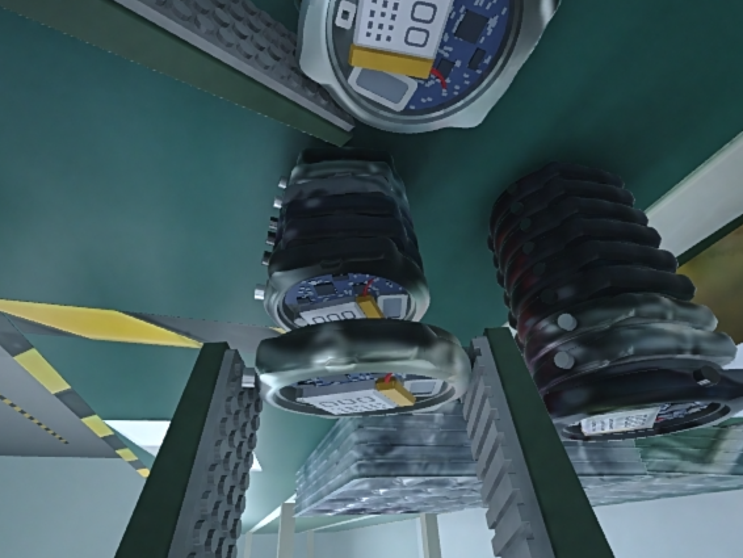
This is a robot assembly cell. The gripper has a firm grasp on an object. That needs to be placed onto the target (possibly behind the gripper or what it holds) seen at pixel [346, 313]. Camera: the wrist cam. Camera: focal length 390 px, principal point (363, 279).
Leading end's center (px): (362, 354)
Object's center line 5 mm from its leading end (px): (363, 377)
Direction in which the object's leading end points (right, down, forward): [-0.04, -0.87, 0.50]
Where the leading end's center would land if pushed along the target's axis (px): (360, 288)
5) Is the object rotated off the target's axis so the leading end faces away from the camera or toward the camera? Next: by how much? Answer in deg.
Toward, 4.6°
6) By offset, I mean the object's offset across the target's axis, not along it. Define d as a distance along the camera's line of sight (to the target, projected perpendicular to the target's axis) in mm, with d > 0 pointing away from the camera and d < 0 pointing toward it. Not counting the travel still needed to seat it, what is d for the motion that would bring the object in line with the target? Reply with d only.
13
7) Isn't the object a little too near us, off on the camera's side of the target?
Yes
